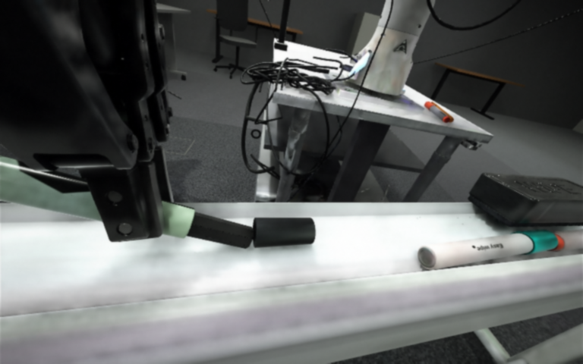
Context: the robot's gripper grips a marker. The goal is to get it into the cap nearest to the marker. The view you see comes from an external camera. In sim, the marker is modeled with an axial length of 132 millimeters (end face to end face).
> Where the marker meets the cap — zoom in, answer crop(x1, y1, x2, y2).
crop(170, 190, 280, 300)
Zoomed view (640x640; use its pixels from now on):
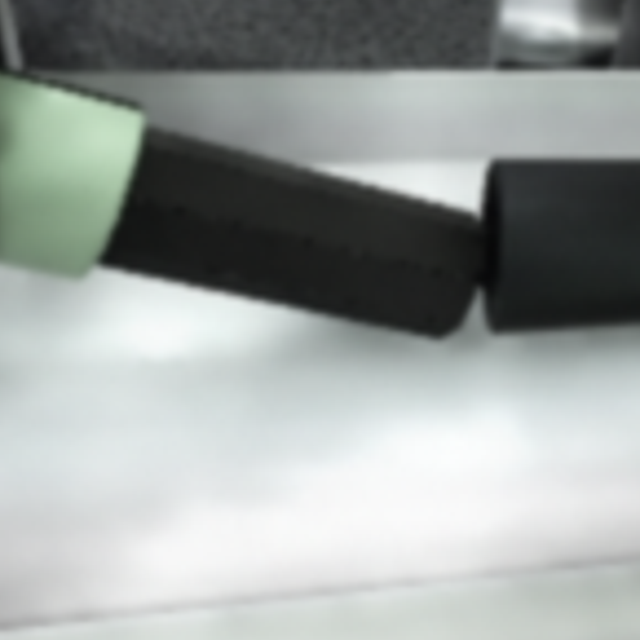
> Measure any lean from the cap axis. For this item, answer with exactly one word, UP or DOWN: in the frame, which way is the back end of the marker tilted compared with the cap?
UP
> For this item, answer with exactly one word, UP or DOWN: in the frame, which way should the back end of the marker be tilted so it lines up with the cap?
DOWN
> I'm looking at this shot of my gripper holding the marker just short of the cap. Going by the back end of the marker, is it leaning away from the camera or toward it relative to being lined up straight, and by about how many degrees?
Toward the camera, 16°
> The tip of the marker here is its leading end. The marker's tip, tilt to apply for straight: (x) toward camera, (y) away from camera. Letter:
x
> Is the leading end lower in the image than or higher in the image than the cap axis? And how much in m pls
Lower, 0.003 m
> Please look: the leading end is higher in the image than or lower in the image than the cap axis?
Lower
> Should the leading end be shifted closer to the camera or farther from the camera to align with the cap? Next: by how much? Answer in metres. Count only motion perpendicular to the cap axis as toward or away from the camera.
Can't tell exactly from this view: somewhere between 0.009 m closer and 0.007 m farther. A closer look or another angle would help.
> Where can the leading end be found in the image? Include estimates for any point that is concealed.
[458, 275]
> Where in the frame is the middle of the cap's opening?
[489, 245]
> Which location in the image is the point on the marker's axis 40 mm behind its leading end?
[76, 183]
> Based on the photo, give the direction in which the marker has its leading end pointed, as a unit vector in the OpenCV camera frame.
[0.83, 0.33, 0.46]
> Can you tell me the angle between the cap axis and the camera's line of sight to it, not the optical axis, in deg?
83 deg
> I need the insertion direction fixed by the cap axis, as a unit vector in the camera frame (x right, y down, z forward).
[0.96, 0.03, 0.28]
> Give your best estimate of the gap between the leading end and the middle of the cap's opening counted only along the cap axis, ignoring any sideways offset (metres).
0.003 m
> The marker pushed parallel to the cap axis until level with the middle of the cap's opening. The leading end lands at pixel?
[488, 274]
